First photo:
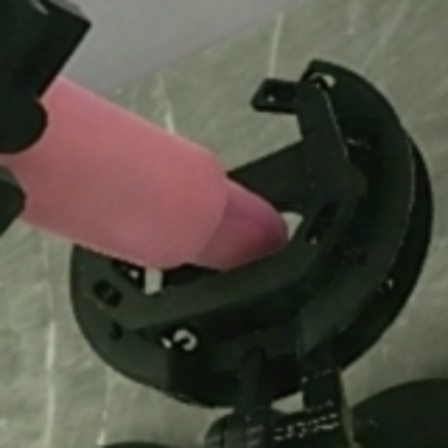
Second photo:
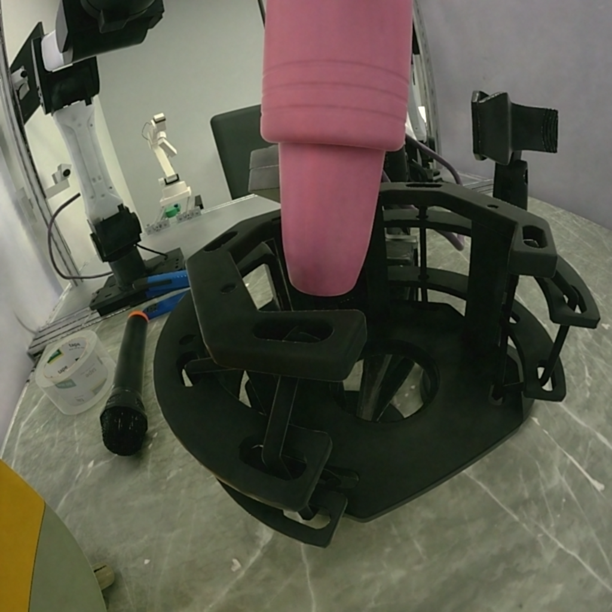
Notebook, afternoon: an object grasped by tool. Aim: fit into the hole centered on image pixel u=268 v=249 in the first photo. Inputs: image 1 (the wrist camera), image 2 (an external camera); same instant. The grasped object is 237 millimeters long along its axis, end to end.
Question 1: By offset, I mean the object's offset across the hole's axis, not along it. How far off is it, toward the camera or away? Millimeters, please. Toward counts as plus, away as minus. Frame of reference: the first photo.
+16 mm
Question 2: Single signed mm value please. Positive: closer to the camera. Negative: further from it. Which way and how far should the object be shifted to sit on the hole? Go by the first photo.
-16
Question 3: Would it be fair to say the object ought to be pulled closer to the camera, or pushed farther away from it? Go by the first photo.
pushed
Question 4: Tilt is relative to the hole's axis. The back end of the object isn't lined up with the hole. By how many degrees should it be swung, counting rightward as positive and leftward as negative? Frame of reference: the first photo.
+14°
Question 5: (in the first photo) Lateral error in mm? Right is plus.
1 mm
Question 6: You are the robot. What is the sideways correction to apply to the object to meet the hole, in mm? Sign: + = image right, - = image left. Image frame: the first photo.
-1 mm
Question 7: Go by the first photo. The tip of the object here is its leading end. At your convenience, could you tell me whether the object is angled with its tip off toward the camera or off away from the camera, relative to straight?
Toward
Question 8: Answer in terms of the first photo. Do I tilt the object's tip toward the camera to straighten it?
No.
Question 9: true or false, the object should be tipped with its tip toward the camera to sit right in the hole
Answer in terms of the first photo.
false
